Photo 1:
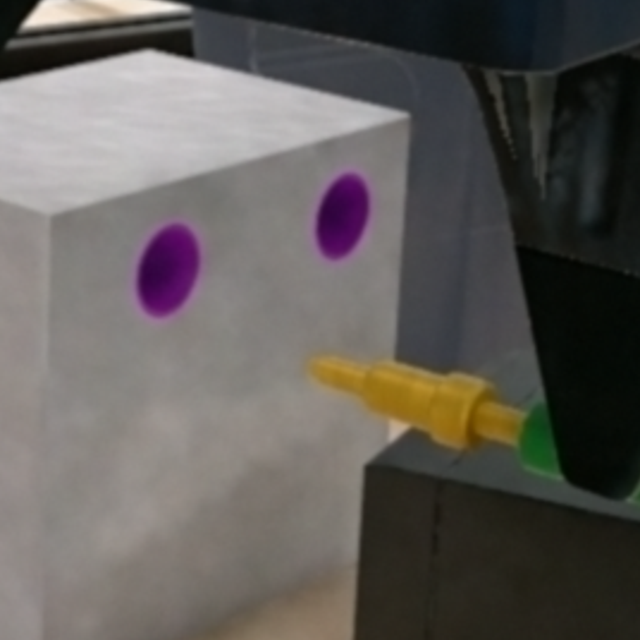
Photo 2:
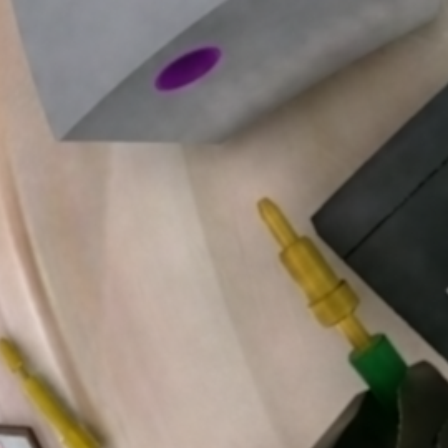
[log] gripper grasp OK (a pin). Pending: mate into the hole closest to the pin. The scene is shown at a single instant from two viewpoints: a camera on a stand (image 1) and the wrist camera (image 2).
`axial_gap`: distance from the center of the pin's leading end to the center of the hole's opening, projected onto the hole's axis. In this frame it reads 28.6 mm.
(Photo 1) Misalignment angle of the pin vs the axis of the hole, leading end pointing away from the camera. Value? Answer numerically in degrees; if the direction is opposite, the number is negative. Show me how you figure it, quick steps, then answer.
If it were straight, the pin would be seen about 54° from end-on
It's seen about 59° from end-on
Its tail end leans 59 - 54 = 5° farther from the camera, so its leading end points closer to the camera
Answer: -5
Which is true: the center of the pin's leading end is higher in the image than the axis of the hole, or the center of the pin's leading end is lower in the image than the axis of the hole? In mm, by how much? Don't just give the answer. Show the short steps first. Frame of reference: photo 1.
Leading end at (310, 366), hole at (168, 270)
Gap along the axis ≈ 28.6 mm
Pushed straight in, it lands at (159, 316)
Its miss has a component of 45.8 px down in the image
Scale that way ≈ 6.85 px/mm
Offset = 45.8 / 6.85 = 6.7 mm
Answer: lower, 6.7 mm
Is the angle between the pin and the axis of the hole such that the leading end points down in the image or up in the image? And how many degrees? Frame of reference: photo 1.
down, 1 degree
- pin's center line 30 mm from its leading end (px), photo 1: (495, 421)
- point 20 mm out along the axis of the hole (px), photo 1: (272, 304)
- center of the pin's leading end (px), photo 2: (261, 199)
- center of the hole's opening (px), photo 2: (188, 69)
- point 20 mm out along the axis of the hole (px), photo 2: (233, 158)
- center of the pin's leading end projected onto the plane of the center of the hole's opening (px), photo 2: (197, 79)
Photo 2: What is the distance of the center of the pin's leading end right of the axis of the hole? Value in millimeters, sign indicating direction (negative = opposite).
0.7
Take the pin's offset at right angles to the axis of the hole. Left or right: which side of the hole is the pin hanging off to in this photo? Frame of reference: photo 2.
right
